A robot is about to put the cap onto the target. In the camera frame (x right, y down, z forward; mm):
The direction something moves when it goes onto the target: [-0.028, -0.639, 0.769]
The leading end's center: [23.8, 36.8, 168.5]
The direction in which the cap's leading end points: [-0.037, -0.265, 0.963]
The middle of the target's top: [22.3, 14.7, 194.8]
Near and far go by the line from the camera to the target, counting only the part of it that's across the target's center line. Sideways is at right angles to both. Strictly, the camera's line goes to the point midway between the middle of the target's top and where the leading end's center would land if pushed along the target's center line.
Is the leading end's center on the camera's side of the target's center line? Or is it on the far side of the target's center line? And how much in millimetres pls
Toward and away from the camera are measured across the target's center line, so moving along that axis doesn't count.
0 mm
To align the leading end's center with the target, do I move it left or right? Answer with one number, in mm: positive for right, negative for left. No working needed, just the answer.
-1
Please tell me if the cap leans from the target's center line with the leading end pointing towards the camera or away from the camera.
away
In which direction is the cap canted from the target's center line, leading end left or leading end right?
left
